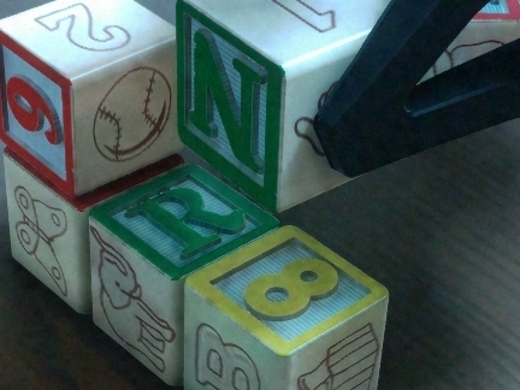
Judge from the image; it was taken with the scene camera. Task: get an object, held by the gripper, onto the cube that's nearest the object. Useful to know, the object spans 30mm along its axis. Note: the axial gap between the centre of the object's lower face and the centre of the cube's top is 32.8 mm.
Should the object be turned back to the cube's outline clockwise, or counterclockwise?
counterclockwise
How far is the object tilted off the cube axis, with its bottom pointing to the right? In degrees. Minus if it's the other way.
1
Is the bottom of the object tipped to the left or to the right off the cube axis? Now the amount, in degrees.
right, 1°
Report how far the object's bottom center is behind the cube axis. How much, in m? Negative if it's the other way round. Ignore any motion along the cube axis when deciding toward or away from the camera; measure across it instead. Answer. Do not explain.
-0.0013
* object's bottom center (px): (290, 150)
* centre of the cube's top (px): (287, 285)
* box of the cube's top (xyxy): [178, 220, 396, 359]
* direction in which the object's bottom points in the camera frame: [-0.03, 0.76, 0.64]
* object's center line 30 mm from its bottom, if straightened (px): (300, 2)
